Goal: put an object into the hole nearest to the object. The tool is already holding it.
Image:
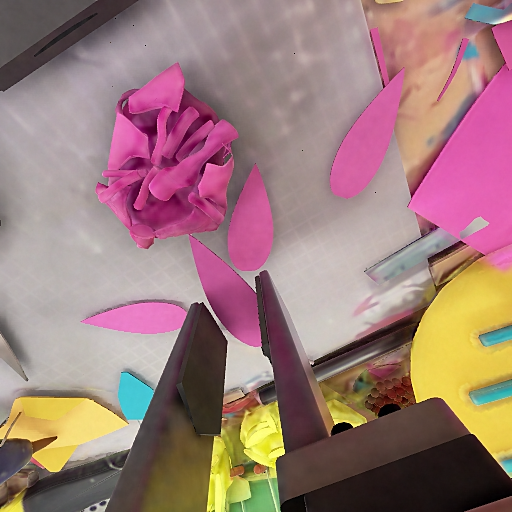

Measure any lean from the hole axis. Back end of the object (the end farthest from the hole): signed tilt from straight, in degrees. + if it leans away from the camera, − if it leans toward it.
5°
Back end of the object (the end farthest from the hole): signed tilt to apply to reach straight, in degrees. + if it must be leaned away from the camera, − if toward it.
-5°
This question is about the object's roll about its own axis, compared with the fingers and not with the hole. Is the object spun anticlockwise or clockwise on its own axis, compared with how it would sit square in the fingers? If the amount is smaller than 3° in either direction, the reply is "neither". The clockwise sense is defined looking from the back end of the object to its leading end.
anticlockwise
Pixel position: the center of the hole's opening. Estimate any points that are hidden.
(64, 34)
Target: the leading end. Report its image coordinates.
(188, 233)
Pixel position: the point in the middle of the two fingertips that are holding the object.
(240, 309)
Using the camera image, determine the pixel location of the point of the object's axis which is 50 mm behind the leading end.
(247, 323)
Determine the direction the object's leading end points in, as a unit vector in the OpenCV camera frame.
[-0.47, -0.81, -0.35]
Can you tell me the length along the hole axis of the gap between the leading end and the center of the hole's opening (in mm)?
78 mm
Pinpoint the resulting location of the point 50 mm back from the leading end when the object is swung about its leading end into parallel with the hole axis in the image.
(247, 329)
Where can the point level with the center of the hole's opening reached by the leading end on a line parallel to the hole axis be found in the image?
(65, 34)
